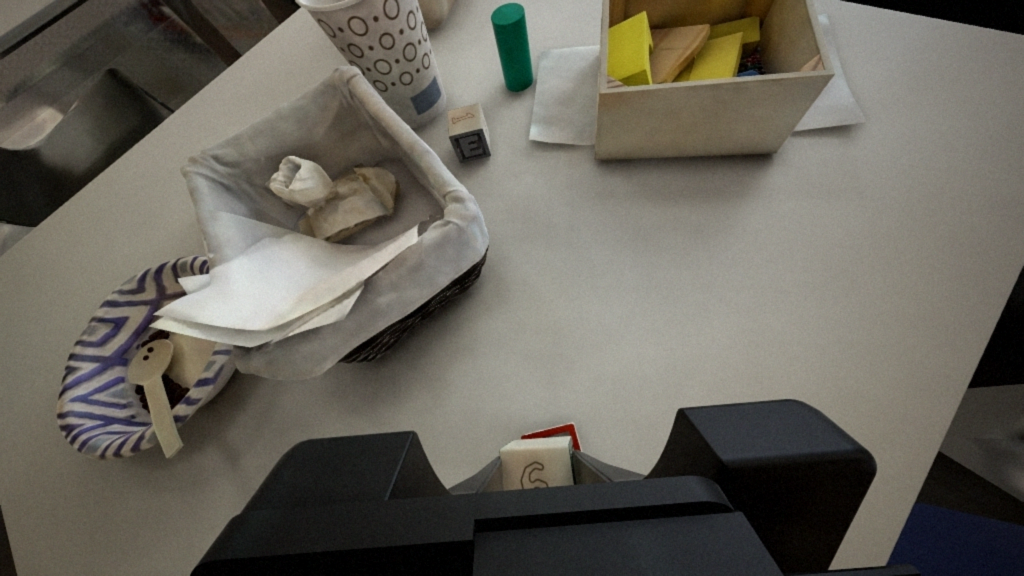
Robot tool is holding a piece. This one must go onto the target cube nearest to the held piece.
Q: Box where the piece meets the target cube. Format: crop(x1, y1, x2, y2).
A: crop(440, 360, 610, 530)
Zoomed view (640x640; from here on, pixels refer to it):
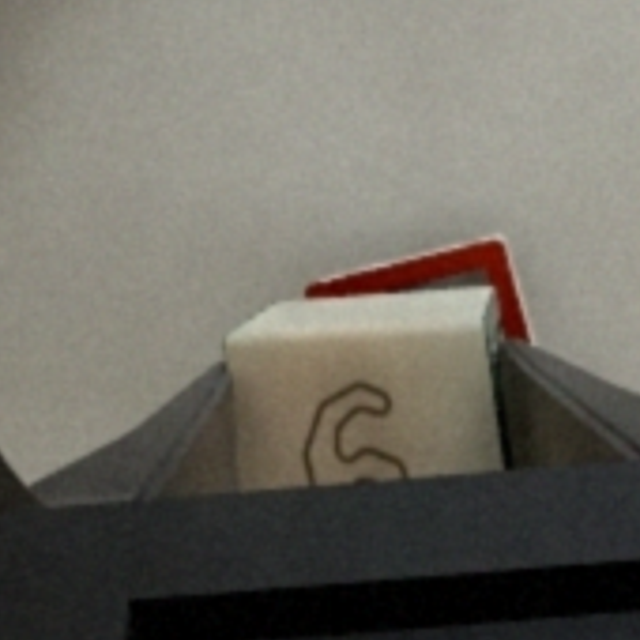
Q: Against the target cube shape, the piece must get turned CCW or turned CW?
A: CCW
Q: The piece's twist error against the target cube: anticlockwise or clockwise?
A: The twist error is clockwise.
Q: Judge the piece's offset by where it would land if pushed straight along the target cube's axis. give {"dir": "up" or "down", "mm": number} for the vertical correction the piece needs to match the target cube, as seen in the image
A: {"dir": "up", "mm": 3.9}
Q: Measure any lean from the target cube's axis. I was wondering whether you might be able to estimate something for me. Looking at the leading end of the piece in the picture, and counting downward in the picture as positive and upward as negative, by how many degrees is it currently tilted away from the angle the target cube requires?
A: -4°
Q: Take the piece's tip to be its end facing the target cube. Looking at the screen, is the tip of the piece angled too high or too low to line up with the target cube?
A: Too high
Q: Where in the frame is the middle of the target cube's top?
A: (429, 374)
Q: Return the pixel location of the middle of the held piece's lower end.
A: (399, 414)
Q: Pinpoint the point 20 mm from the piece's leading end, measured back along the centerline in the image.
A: (379, 453)
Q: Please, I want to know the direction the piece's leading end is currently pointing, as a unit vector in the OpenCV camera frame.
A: [0.21, 0.29, 0.93]
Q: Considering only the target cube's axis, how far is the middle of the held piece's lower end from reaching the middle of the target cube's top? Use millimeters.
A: Hard to tell when looking along the axis: roughly 0 to 12 mm. A side view would help.
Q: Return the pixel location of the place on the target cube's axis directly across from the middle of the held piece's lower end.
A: (425, 381)
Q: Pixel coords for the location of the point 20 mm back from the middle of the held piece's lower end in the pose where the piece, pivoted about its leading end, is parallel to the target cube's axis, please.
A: (383, 439)
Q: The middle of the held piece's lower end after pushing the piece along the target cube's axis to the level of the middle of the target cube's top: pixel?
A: (404, 406)
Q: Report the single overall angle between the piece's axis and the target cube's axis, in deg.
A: 4
